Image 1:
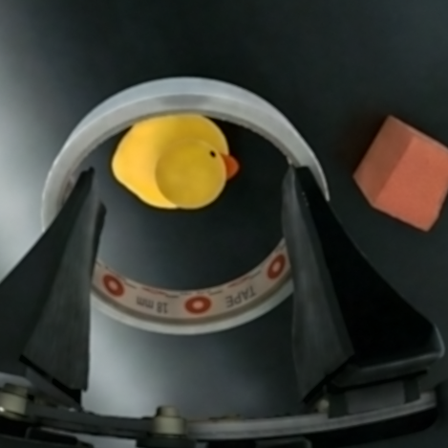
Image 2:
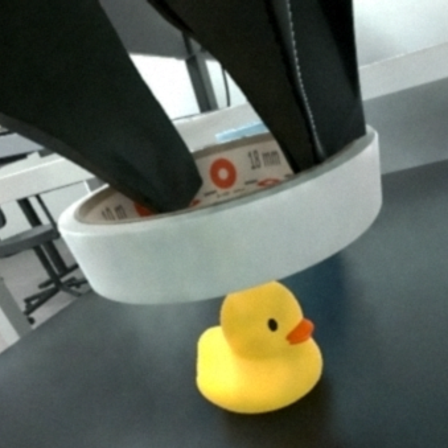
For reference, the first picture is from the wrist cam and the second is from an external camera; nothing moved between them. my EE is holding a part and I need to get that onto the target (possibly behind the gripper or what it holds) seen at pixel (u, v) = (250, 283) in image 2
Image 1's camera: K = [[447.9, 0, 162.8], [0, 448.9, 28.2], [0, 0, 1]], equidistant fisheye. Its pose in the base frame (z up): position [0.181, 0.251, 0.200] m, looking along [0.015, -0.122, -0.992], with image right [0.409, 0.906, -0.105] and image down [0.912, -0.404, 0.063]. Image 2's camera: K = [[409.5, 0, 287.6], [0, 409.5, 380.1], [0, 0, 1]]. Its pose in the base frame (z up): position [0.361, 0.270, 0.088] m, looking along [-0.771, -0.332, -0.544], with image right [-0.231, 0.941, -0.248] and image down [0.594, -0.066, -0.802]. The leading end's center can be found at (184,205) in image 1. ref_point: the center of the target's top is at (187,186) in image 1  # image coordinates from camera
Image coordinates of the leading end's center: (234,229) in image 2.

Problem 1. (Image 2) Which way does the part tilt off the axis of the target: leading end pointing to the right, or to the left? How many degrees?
1° left
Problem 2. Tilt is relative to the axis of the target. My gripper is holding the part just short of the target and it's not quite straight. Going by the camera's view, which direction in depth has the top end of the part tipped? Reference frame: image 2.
Toward the camera
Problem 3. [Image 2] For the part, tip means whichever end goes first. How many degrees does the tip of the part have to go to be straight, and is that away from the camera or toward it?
6°, toward the camera
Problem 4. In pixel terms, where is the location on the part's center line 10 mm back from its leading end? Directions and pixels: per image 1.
(185,220)
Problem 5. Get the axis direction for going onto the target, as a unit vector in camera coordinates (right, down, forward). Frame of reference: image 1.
[0.11, -0.06, 0.99]
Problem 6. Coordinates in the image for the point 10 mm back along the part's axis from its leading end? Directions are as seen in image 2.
(224,196)
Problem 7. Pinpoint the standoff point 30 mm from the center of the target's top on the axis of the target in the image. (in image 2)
(219,187)
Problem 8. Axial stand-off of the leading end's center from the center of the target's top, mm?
17.5 mm
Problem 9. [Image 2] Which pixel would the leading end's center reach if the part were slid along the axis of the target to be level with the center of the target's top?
(251,283)
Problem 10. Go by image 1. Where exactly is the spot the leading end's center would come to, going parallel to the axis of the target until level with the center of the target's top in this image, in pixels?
(187,185)
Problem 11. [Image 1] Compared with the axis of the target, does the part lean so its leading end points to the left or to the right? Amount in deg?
5° left
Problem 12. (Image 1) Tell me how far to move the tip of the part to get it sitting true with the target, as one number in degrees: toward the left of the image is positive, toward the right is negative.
-5°
